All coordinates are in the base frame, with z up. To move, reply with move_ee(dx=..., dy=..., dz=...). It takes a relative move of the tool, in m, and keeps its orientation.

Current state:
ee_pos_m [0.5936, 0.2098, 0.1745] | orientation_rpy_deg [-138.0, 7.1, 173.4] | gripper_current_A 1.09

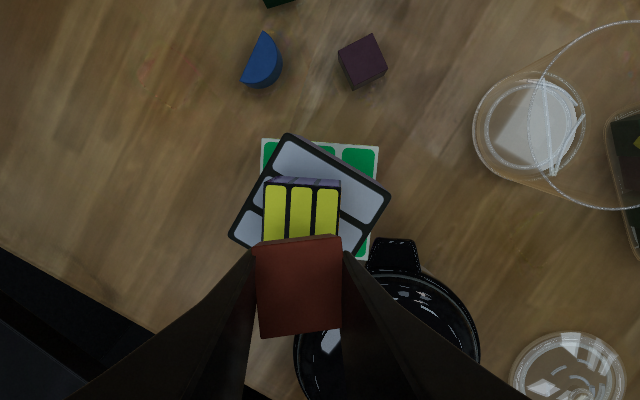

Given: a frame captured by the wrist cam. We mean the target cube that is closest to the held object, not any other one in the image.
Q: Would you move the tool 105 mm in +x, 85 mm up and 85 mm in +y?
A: move_ee(dx=0.1050, dy=0.0850, dz=0.0850)
